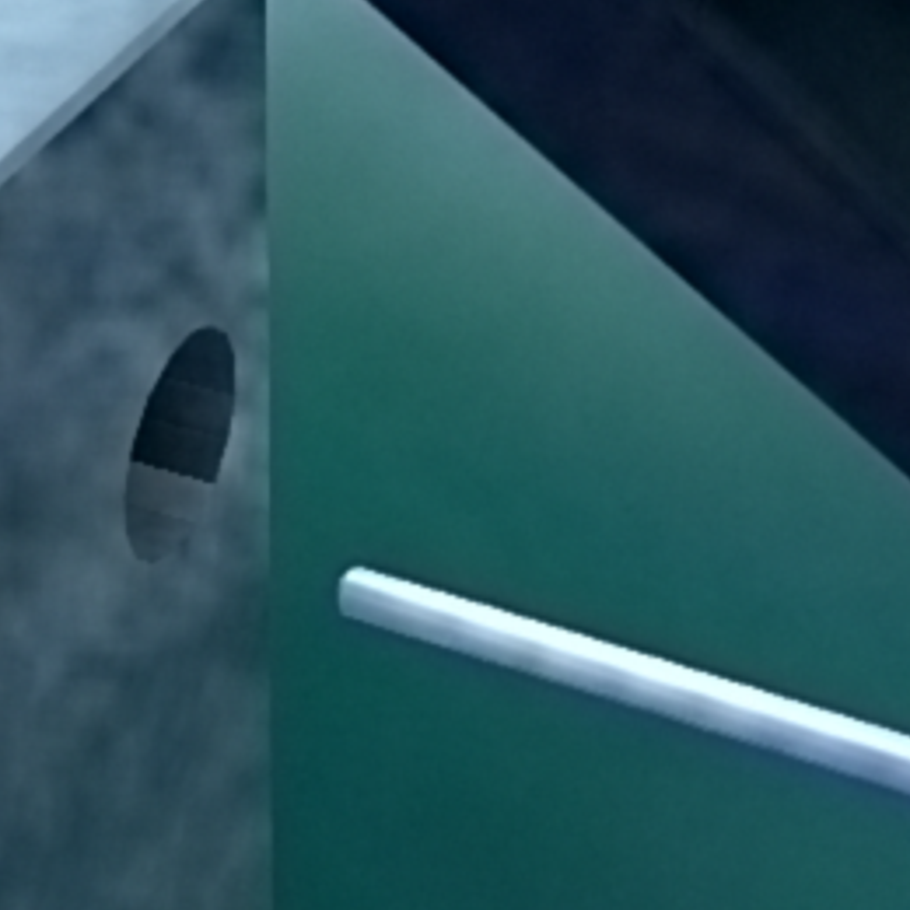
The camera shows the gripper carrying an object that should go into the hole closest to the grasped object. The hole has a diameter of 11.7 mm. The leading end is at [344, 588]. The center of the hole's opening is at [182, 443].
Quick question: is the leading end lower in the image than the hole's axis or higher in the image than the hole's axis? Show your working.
Leading end at [344, 588], hole at [182, 443]
Gap along the axis ≈ 9.8 mm
Pushed straight in, it lands at [159, 534]
Its miss has a component of 93.7 px toward the bottom of the picture
Scale that way ≈ 21.11 px/mm
Offset = 93.7 / 21.11 = 4.4 mm
Answer: lower

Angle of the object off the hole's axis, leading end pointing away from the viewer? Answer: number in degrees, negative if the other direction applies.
8
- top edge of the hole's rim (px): [218, 325]
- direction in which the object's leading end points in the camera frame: [-0.89, -0.16, 0.44]
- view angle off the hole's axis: 68 degrees
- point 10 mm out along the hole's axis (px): [370, 496]
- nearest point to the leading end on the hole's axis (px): [367, 495]
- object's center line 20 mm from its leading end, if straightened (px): [751, 709]
